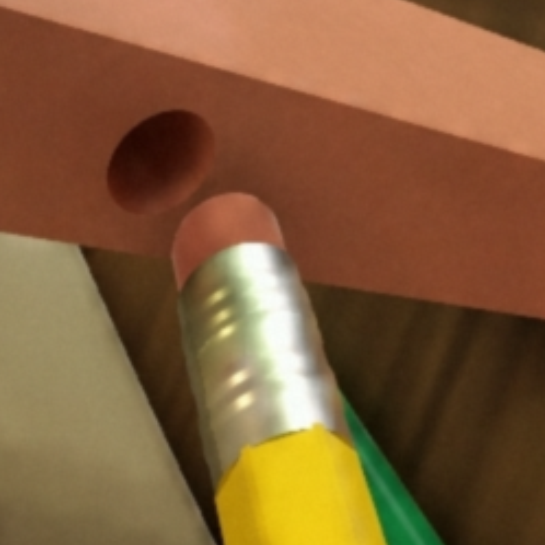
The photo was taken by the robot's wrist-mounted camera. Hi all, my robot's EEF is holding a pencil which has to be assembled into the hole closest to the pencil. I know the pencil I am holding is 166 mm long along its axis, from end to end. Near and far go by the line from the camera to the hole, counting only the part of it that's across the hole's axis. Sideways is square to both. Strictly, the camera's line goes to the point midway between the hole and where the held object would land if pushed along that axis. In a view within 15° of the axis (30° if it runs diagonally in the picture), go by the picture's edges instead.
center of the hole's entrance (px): [161, 163]
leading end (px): [221, 229]
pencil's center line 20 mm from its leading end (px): [294, 504]
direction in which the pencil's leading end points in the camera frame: [-0.22, -0.63, 0.74]
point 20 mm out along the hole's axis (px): [283, 359]
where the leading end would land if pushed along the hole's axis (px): [159, 132]
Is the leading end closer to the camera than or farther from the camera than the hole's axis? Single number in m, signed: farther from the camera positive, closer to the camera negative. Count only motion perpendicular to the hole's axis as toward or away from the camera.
-0.0024
